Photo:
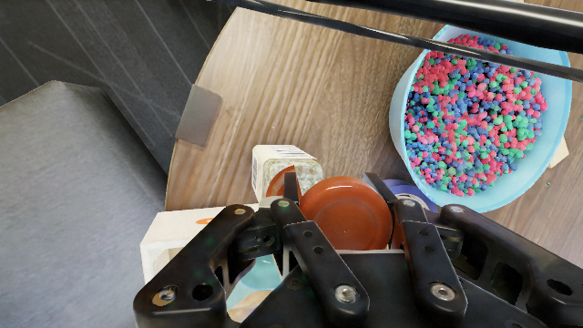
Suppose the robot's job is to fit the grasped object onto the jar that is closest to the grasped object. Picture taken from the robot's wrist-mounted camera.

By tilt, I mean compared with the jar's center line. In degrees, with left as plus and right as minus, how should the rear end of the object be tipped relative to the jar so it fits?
-12°
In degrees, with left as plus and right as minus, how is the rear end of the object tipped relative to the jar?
+12°
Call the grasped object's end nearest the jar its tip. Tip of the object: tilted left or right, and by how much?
Right by 12°
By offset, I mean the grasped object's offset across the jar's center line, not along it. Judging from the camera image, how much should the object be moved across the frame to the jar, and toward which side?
7.5 mm toward the left
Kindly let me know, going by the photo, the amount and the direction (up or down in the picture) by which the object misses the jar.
Up, 3.1 mm
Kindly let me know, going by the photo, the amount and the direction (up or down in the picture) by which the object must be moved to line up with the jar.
Down, 3.1 mm
